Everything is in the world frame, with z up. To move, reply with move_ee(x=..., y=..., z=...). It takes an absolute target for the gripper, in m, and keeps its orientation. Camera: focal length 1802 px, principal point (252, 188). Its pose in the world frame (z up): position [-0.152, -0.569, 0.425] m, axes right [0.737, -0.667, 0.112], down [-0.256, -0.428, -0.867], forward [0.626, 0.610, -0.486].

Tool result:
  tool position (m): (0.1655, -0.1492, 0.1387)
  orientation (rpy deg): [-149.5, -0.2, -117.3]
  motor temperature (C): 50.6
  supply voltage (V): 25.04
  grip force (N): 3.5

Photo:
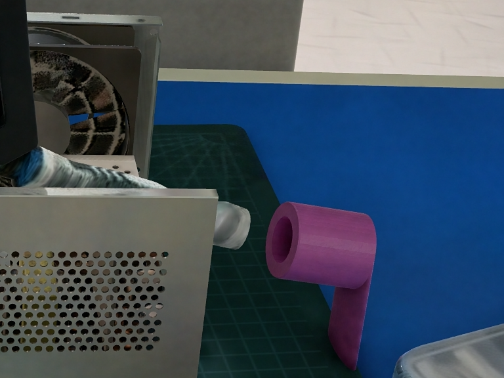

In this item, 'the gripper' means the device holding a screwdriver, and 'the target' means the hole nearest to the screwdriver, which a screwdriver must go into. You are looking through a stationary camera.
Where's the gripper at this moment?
(0.1655, -0.1492, 0.1387)
